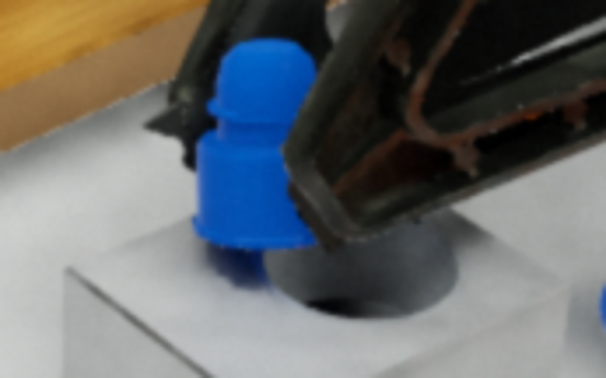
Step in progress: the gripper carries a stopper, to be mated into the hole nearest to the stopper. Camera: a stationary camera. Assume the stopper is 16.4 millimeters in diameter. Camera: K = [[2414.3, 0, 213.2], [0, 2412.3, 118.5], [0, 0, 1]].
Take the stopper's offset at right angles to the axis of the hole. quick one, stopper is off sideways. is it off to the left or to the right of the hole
to the left
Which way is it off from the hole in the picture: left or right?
Left
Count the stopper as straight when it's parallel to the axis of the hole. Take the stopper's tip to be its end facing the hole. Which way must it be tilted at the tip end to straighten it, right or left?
left
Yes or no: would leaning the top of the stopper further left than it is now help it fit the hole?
no
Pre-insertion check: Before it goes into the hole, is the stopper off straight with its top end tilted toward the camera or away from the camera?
Its top end is tilted 16° away from the camera.
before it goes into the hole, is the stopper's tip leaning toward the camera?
yes
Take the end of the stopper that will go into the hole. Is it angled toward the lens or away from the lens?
Toward the lens
